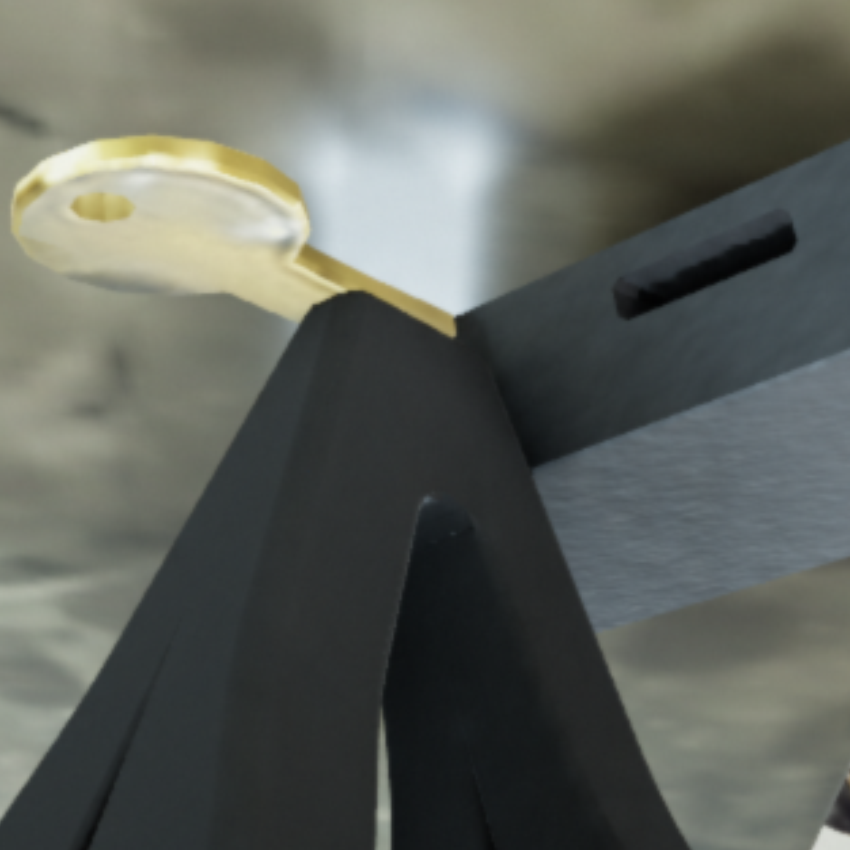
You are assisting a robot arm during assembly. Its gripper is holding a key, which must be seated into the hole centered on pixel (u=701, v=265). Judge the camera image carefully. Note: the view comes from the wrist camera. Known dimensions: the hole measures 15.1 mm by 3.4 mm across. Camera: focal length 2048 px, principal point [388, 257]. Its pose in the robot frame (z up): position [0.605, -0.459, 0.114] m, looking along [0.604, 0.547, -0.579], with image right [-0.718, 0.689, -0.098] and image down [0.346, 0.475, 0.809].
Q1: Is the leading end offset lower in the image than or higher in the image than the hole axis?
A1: Lower
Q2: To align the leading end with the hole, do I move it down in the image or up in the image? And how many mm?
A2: Up, 12 mm
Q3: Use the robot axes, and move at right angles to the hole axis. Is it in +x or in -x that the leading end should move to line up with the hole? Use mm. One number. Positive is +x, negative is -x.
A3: -21
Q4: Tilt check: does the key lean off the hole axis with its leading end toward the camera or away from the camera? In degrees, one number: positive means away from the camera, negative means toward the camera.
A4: -1
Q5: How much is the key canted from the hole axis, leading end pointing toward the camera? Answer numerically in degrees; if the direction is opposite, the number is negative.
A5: 1
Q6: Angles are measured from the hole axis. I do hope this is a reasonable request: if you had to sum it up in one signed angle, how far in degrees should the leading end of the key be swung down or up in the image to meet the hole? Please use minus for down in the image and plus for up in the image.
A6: +3°
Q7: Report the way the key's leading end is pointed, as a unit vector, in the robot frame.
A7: [0.01, 0.98, -0.18]
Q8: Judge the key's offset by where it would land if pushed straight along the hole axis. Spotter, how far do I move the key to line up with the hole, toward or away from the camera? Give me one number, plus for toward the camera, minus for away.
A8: +17 mm
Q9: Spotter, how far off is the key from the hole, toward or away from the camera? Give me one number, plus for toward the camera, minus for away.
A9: -17 mm
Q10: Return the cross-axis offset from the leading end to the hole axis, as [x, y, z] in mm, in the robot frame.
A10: [-20.8, 0.1, 0.4]
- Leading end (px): [426, 340]
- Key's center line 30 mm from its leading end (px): [103, 196]
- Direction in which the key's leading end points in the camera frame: [0.69, 0.33, 0.65]
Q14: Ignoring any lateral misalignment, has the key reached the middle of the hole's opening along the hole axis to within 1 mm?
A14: No
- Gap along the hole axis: 5 mm
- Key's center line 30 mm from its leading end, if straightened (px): [100, 221]
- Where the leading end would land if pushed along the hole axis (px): [473, 357]
